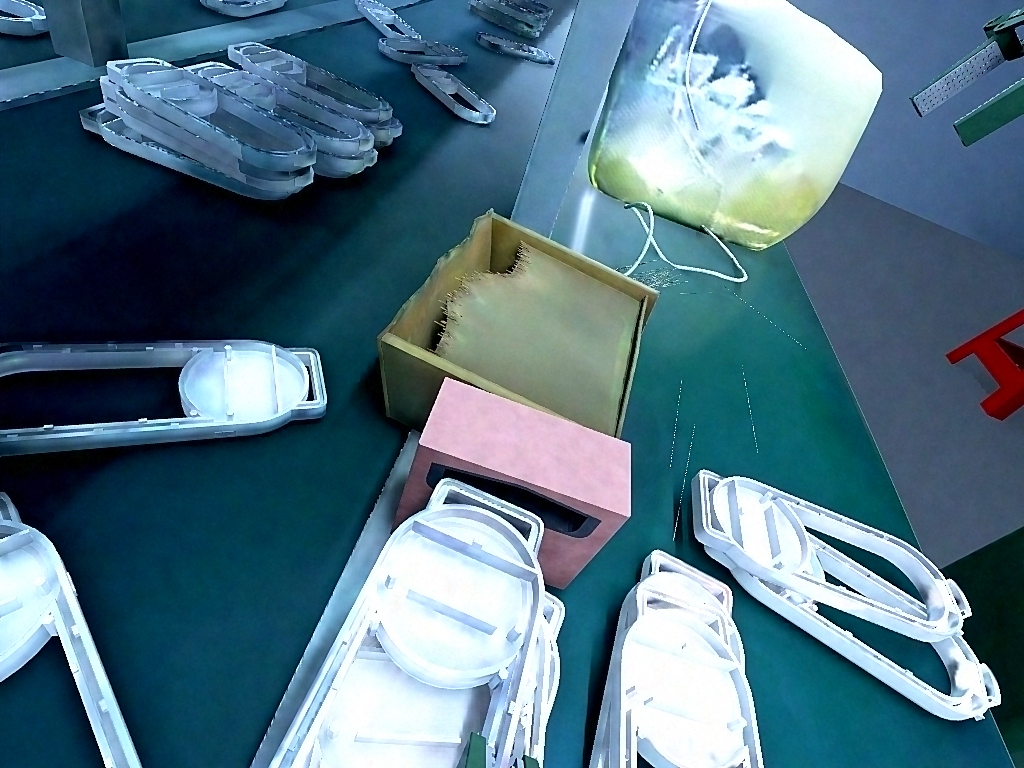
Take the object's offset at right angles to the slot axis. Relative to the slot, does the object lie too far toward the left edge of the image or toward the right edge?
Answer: It lies too far toward the left edge.
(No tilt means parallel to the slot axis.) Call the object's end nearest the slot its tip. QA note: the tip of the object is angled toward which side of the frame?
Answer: Right
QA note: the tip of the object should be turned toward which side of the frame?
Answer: Left
